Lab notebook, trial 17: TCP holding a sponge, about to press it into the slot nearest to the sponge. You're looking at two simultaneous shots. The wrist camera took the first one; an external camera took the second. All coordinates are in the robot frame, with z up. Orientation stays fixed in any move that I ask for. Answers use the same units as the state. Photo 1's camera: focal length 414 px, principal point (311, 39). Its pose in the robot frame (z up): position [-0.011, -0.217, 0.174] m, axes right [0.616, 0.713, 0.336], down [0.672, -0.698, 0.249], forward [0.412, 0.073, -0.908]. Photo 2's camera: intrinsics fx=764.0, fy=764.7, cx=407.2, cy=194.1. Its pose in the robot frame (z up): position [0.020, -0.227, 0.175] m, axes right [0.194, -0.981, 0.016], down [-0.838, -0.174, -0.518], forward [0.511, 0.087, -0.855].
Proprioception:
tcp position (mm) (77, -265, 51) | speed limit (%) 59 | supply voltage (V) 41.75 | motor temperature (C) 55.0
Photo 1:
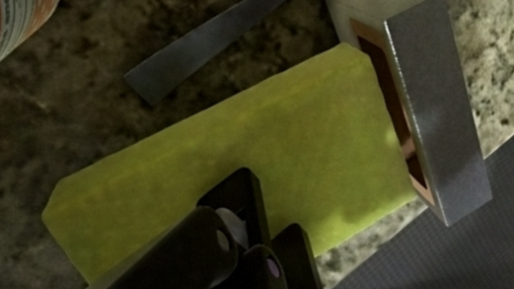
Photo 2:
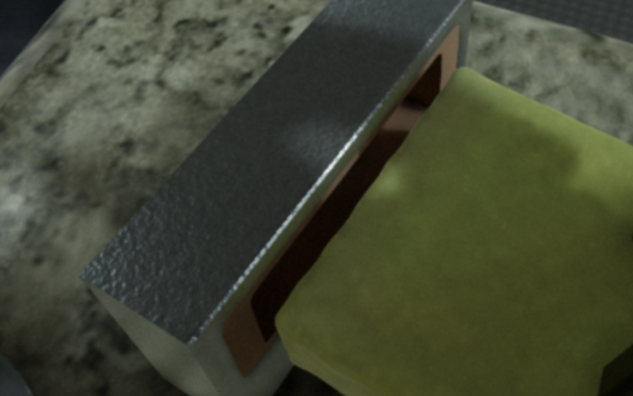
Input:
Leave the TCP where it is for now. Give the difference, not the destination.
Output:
(0, 0, 0)

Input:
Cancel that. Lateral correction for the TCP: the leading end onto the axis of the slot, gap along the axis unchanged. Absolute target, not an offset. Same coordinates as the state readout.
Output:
(79, -266, 48)
